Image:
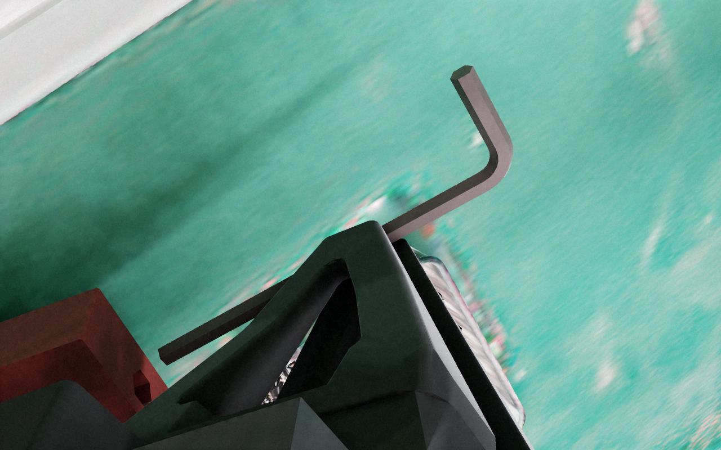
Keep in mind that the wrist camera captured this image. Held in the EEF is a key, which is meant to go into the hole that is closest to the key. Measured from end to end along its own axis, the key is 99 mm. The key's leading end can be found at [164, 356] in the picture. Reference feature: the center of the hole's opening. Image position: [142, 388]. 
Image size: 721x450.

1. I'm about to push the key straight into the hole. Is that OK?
Not yet. Swing the key's tail end 9° down in the image and 6° away from the camera, pivoting on its leading end. Move the key 6 mm down in the image and 2 mm towards the camera. Then guide it straight in.

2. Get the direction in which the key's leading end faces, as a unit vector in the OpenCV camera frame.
[-0.86, 0.48, 0.18]

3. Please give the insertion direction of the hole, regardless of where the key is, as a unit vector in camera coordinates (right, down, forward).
[-0.94, 0.34, 0.10]

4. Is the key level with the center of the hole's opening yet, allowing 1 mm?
no

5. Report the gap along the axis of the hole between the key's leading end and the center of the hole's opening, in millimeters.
7 mm

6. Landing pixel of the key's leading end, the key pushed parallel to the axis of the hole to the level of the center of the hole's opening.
[138, 365]
